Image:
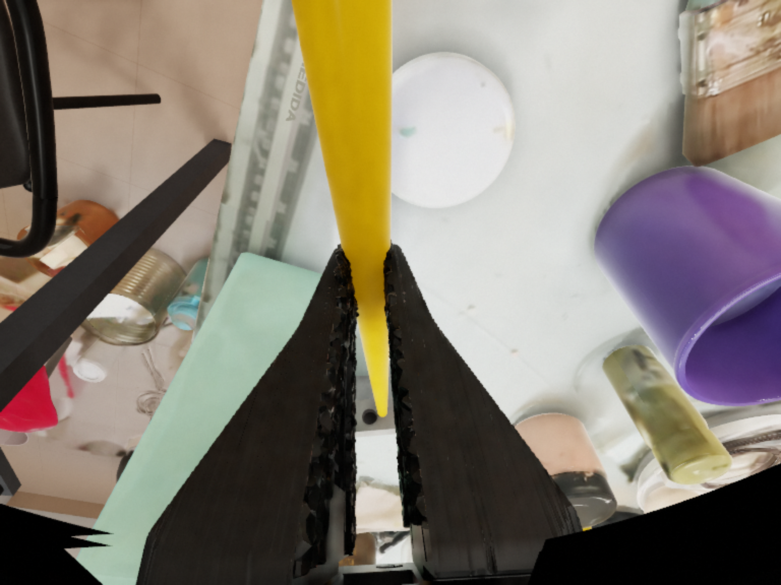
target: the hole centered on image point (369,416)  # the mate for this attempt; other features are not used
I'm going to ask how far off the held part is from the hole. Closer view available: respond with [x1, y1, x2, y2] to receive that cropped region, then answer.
[320, 360, 430, 470]
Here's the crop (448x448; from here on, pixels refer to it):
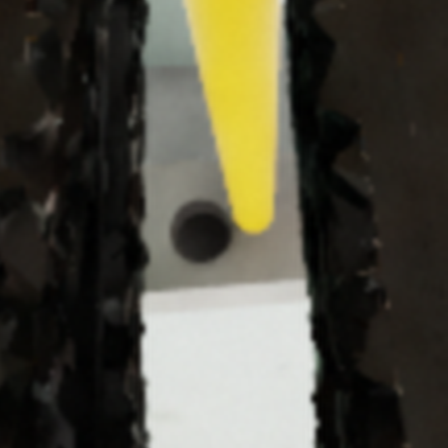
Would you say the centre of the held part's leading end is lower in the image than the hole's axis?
no
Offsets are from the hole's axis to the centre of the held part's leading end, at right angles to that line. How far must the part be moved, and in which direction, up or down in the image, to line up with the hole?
3 mm down
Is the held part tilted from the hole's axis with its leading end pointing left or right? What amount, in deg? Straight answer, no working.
right, 1°
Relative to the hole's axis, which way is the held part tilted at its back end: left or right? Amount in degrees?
left, 1°
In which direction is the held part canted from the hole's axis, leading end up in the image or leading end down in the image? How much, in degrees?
down, 6°
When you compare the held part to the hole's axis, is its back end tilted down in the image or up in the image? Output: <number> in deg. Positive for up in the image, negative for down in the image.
6
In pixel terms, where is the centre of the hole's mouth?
[200, 231]
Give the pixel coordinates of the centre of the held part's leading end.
[253, 211]
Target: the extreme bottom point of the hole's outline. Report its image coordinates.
[200, 263]
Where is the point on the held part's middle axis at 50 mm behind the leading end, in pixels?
[244, 112]
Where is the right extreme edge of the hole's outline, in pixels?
[232, 231]
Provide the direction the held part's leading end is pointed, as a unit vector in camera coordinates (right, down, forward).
[0.01, 0.52, 0.85]
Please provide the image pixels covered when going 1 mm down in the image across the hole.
6.7
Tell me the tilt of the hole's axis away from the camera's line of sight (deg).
8°
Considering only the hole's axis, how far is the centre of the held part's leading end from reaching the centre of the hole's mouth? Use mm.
Unclear from nearly end-on: about 0 to 21 mm. A side view would help.
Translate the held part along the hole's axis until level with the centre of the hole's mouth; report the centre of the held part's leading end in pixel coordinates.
[253, 213]
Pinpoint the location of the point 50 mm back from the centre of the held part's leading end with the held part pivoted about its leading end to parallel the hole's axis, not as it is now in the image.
[253, 154]
